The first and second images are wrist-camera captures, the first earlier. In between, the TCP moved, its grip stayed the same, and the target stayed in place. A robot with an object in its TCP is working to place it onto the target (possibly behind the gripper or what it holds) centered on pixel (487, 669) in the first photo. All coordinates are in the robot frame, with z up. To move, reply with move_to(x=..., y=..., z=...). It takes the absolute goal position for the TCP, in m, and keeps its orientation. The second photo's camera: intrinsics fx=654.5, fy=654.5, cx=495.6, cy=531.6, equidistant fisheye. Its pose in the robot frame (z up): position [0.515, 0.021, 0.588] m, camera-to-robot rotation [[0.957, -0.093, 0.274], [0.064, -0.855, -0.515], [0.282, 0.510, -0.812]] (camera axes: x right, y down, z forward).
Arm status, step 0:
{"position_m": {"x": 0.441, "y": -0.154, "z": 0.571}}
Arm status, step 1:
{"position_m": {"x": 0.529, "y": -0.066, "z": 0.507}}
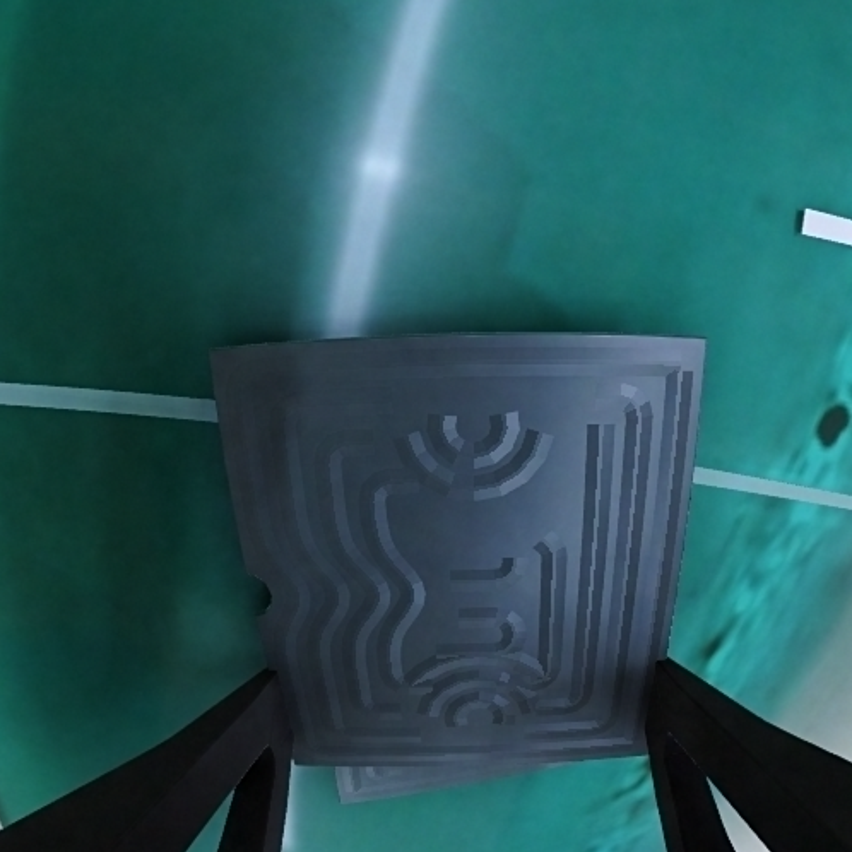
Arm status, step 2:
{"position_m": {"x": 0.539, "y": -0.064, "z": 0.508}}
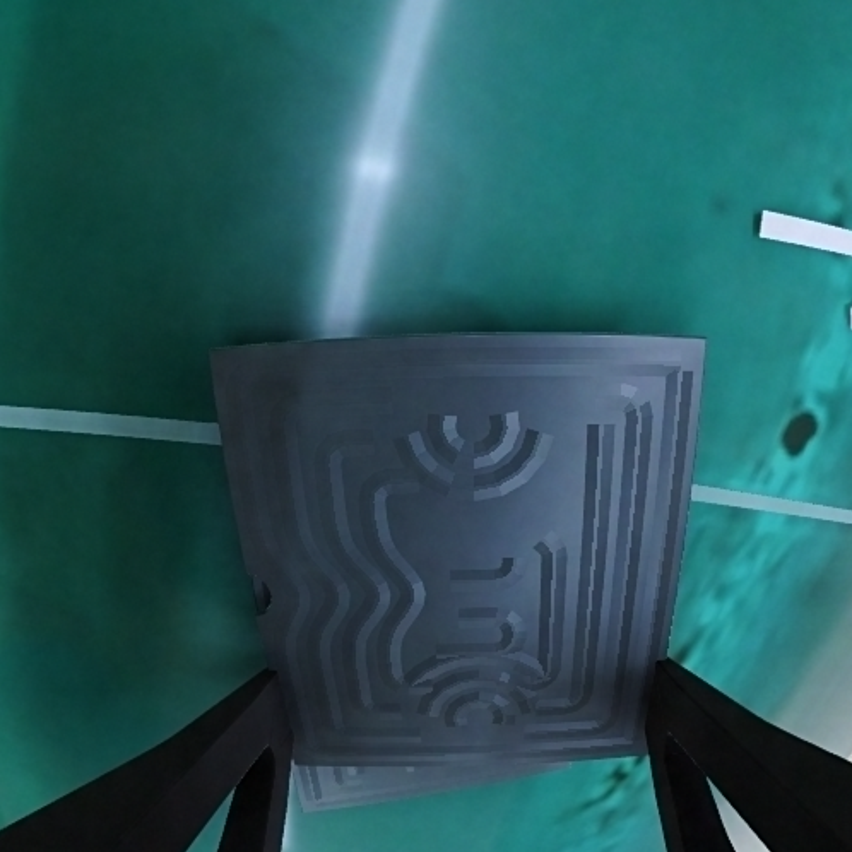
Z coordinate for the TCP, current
0.508 m
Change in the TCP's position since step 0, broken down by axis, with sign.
{"x": 0.098, "y": 0.090, "z": -0.063}
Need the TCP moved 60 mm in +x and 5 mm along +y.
move_to(x=0.599, y=-0.059, z=0.508)
